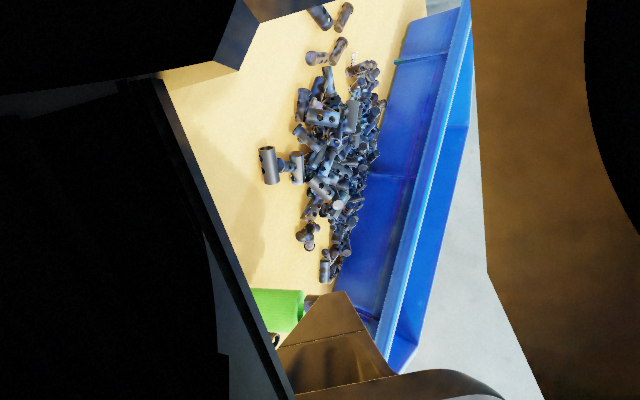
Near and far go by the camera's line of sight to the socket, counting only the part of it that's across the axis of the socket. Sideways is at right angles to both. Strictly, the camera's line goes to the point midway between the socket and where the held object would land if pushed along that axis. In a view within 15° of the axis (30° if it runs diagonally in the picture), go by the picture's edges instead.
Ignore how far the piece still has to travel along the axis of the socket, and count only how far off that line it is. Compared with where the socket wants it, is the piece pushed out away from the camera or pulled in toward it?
Pulled in
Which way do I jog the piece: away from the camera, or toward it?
away
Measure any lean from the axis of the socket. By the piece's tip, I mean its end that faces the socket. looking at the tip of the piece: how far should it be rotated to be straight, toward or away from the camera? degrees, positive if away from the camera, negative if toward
-14°
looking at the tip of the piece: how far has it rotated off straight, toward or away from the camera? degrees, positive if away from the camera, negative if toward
+14°
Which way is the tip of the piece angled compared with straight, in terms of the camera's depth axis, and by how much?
Away from the camera, 14°
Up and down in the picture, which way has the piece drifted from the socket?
Up
